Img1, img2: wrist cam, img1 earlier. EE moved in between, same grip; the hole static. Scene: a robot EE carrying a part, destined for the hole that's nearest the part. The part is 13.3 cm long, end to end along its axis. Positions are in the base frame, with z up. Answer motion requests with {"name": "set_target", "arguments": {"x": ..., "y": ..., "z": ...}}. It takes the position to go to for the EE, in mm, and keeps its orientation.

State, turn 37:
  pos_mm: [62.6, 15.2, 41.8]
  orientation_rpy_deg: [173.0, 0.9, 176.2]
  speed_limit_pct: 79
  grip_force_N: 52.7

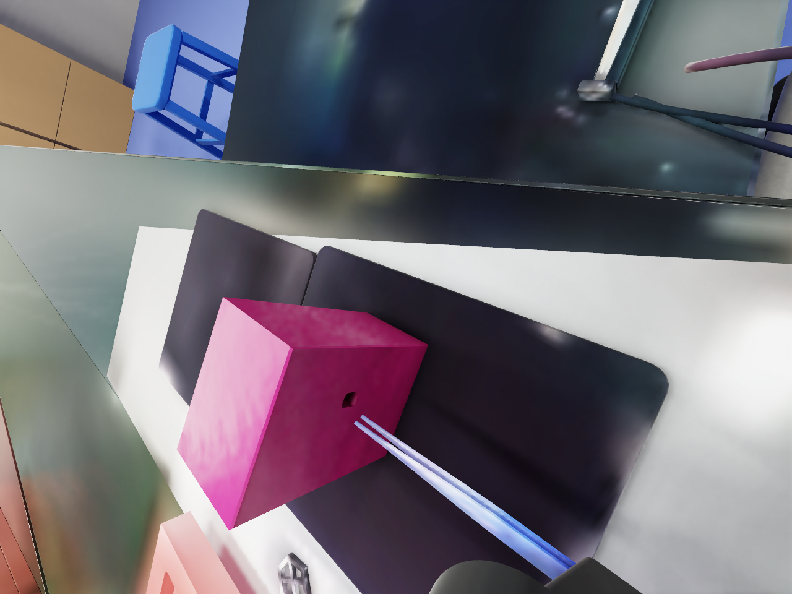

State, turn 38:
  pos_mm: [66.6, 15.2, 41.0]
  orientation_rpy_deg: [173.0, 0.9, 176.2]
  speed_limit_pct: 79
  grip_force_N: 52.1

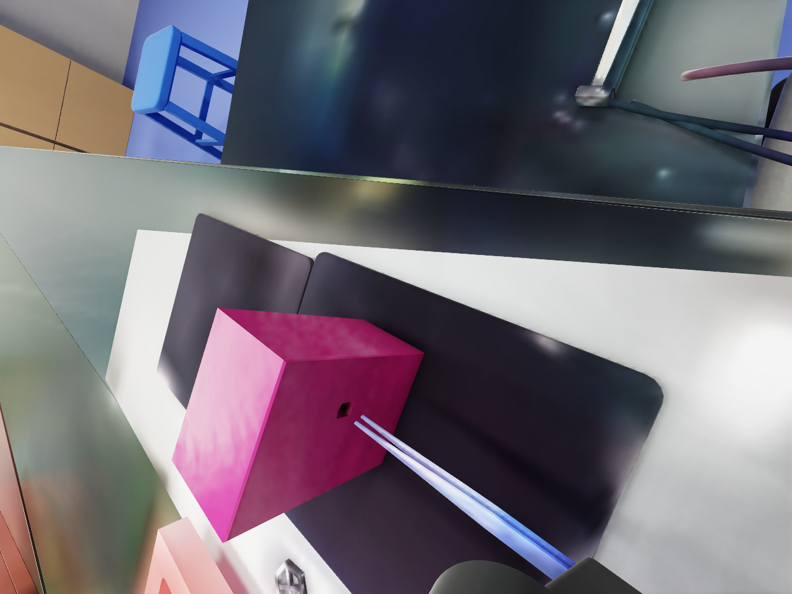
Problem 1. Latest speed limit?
79%

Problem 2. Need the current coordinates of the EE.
[66.6, 15.2, 41.0]

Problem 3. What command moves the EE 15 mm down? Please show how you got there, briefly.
Now at [66.6, 15.2, 41.0]
Move by [0.0, 0.0, -15.0]
x: 66.6 + 0.0 = 66.6
y: 15.2 + 0.0 = 15.2
z: 41.0 - 15.0 = 26.0
Final answer: {"name": "set_target", "arguments": {"x": 66.6, "y": 15.2, "z": 26.0}}
